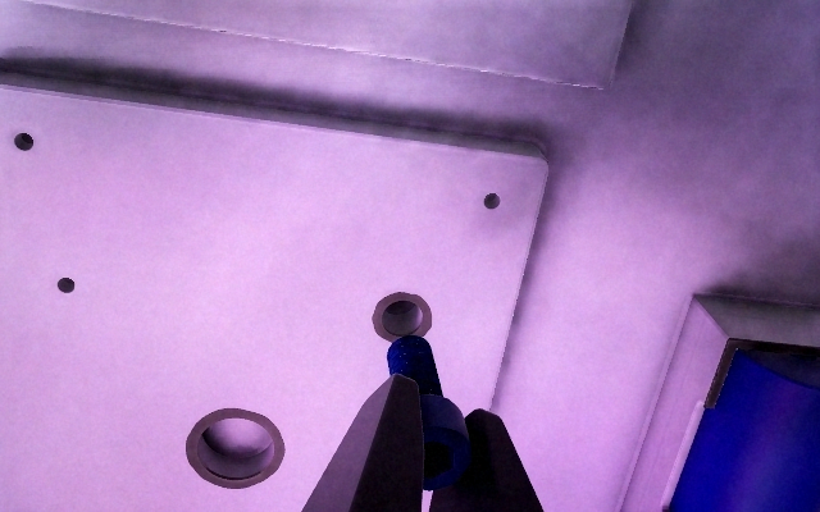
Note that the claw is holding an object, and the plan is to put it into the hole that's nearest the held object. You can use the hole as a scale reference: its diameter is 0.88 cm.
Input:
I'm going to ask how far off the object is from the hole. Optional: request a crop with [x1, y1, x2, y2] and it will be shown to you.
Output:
[270, 120, 630, 480]
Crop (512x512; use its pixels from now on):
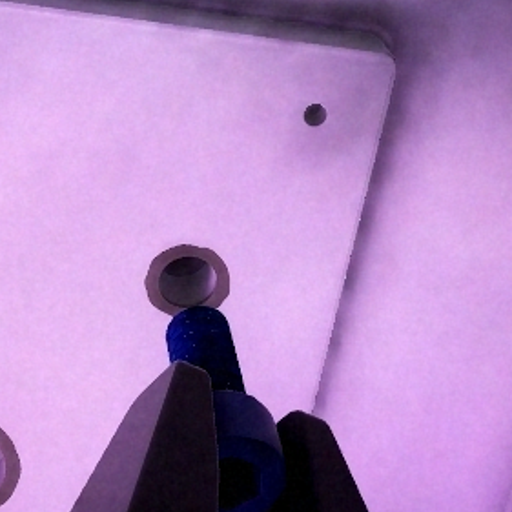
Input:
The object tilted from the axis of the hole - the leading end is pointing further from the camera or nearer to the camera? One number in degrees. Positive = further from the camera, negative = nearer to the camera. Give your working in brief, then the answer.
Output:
If it were straight, the object would be seen about 32° from end-on
It's seen about 35° from end-on
Its rear end leans 35 - 32 = 3° further from the camera, so its leading end points nearer to the camera
So: -3
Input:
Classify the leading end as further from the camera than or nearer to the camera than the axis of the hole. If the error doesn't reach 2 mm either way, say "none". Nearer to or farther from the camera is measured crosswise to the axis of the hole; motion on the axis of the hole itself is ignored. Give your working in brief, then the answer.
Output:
Leading end at [197, 329], hole at [187, 282]
Gap along the axis ≈ 28.9 mm
Pushed straight in, it lands at [177, 228]
Its miss has a component of 55.3 px nearer to the camera
Scale that way ≈ 5.93 px/mm
Offset = 55.3 / 5.93 = 9.3 mm
So: Nearer
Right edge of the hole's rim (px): [216, 276]
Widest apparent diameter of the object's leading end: 65 px
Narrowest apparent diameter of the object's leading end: 53 px
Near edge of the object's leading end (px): [191, 303]
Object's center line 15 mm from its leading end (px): [210, 403]
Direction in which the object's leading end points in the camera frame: [-0.11, -0.47, 0.88]
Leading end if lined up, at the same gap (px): [208, 390]
